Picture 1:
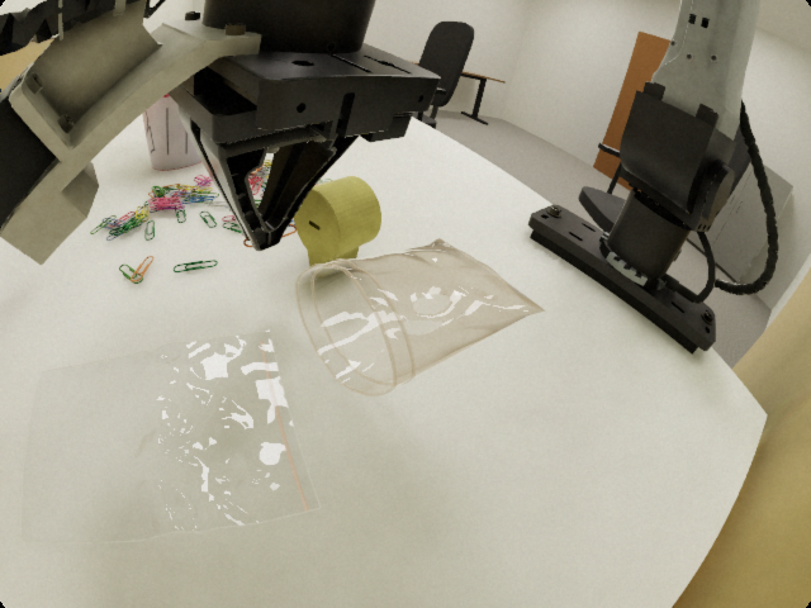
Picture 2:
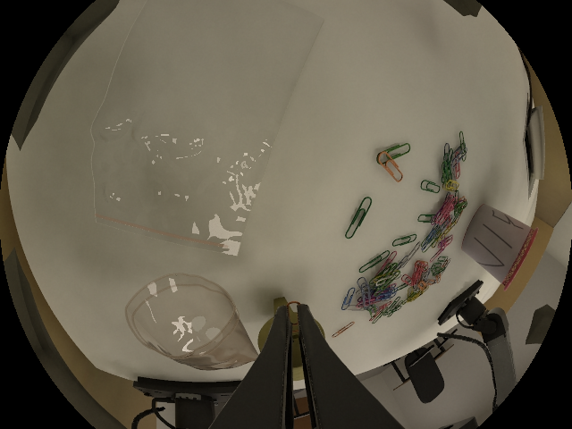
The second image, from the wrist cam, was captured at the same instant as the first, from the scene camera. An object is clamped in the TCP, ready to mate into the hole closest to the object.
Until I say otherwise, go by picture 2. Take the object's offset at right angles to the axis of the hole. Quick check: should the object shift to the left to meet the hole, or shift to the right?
It should shift to the left.
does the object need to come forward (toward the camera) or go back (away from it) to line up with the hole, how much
back, 1.7 mm
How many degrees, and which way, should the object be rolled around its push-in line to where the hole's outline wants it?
11° counterclockwise.
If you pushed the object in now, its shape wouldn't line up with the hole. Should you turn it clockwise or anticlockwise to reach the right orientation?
Turn it anticlockwise.
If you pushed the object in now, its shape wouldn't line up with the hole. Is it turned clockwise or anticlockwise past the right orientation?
It's turned clockwise past it.
